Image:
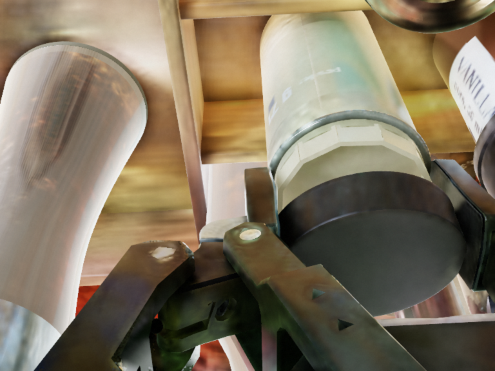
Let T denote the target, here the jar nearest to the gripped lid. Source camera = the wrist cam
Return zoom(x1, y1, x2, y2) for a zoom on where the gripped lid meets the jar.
zoom(220, 80, 480, 340)
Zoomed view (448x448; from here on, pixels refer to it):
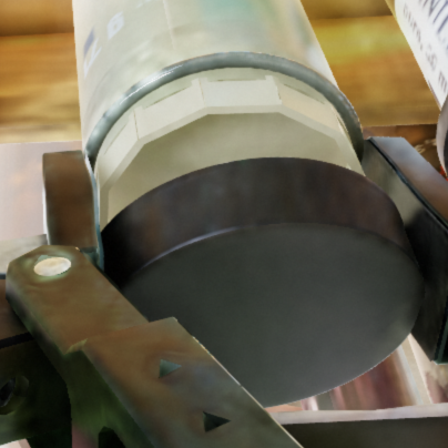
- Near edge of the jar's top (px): (205, 107)
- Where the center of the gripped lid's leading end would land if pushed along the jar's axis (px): (231, 224)
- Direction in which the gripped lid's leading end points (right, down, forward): [-0.06, -0.74, 0.67]
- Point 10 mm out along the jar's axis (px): (240, 255)
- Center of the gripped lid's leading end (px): (241, 266)
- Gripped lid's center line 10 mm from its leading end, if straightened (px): (252, 313)
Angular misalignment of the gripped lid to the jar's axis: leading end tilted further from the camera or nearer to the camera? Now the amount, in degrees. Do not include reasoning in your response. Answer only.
8° nearer
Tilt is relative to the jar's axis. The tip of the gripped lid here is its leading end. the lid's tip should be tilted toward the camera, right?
no
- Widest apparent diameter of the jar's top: 271 px
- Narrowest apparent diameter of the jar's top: 197 px
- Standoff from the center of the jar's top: 9.9 mm
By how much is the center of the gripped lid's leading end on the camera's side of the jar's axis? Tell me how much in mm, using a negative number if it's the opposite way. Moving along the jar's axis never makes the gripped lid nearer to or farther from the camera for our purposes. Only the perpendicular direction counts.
-2.6
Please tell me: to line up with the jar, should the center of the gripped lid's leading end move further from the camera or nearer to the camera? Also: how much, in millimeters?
2.6 mm nearer
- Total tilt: 8°
